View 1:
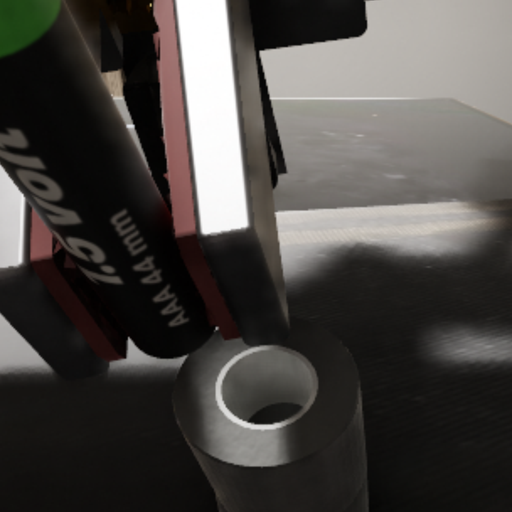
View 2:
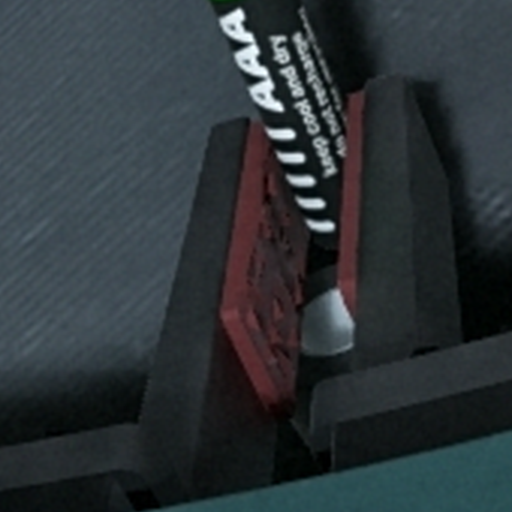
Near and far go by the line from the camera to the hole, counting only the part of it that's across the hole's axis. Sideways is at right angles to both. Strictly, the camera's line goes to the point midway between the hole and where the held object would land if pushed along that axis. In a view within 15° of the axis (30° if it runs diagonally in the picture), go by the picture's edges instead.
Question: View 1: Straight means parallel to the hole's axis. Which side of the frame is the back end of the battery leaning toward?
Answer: Left
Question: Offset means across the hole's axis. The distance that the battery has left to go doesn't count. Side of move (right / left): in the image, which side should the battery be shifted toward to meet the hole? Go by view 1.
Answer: Right
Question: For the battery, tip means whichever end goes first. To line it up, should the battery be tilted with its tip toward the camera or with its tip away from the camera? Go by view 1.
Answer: Tilt it 4° with its tip toward the camera.
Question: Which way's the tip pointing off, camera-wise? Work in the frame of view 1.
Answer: Away from the camera.
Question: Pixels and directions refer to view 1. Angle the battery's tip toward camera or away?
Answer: toward
